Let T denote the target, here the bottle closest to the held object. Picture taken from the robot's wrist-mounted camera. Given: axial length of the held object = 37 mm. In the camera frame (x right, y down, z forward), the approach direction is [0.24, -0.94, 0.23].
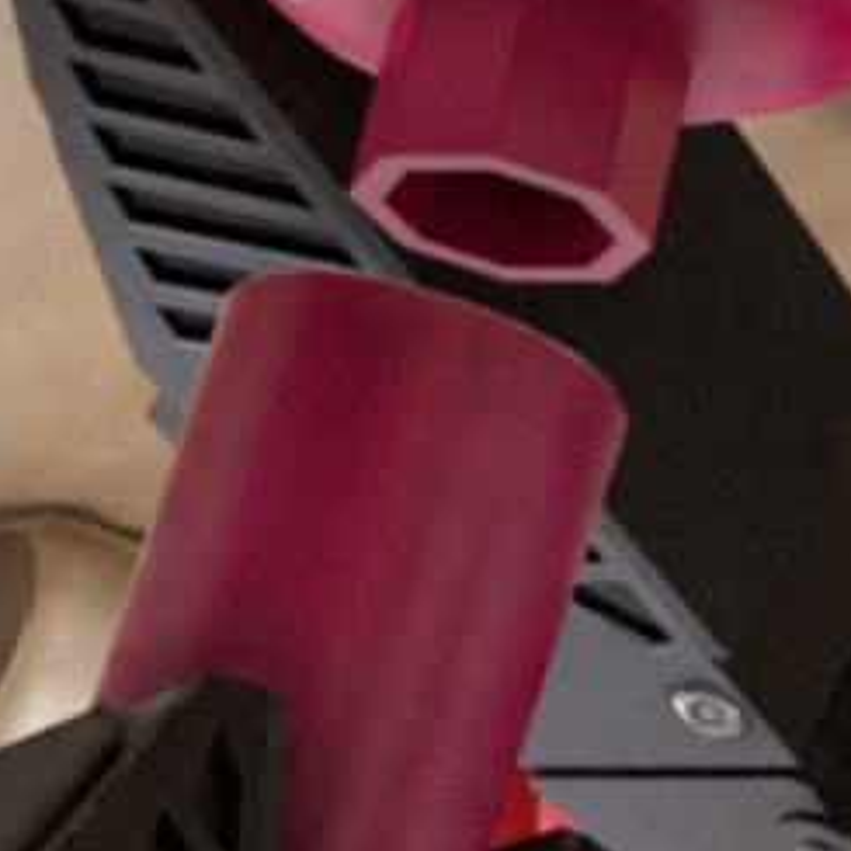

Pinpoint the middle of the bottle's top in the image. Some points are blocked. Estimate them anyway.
(499, 222)

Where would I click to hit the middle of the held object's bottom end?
(430, 350)

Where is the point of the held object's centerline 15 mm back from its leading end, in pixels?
(322, 679)

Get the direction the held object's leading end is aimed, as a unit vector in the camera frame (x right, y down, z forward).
[0.31, -0.94, 0.16]

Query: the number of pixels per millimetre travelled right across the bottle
22.7

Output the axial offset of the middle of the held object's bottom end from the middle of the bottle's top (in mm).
7 mm

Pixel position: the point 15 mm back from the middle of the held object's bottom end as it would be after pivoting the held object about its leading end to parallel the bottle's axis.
(347, 681)

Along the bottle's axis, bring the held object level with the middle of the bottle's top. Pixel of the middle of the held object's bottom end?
(470, 191)

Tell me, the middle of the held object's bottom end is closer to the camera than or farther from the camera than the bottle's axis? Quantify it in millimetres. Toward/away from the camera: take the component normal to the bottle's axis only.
Closer, 3 mm

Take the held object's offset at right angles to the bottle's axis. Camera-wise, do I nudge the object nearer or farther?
farther

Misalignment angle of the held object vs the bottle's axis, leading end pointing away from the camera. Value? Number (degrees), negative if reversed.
-4

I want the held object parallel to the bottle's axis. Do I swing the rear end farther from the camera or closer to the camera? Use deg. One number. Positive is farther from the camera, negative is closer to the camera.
-4

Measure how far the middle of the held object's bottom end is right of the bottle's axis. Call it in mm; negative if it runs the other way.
-2

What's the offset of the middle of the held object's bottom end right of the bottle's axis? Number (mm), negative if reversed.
-2

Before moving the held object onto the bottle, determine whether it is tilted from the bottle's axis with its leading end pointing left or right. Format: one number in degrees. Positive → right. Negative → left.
4

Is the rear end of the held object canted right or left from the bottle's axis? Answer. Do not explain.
Left
